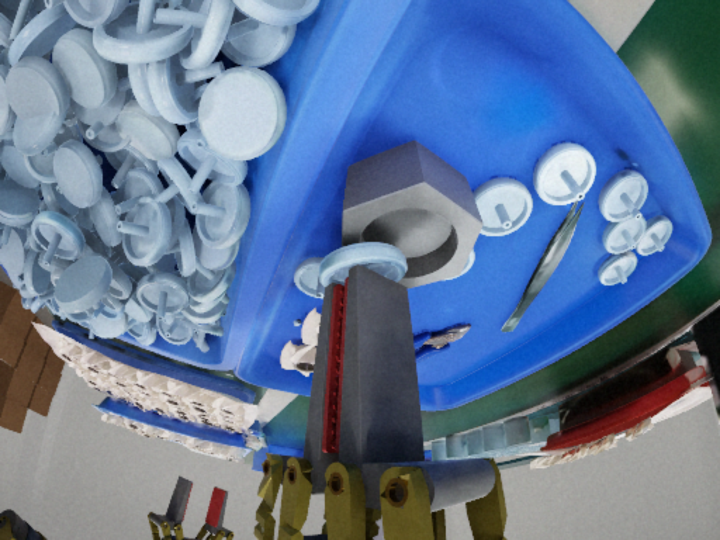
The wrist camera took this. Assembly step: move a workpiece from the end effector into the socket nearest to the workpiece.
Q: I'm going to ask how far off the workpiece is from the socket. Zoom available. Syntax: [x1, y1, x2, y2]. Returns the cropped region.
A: [200, 100, 480, 380]
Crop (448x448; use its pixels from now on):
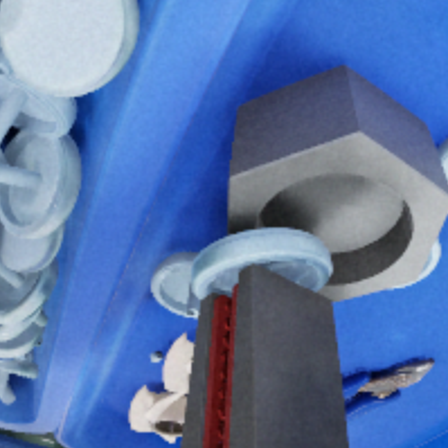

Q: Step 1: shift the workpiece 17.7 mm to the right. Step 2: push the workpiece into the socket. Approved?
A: Not yet. Swing the workpiece's tail end 8° to the left and 17° nearer to the camera, pivoting on its leading end. Then make that move, and guide it straight in.
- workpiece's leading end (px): (259, 259)
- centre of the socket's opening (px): (334, 235)
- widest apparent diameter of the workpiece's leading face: 133 px
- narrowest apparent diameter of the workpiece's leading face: 55 px
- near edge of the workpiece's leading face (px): (256, 228)
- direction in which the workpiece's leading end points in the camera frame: [-0.13, -0.91, 0.39]
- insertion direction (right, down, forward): [0.04, -0.77, 0.64]
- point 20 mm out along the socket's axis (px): (340, 304)
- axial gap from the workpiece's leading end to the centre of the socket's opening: 5.4 mm
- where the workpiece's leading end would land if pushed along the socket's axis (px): (260, 242)
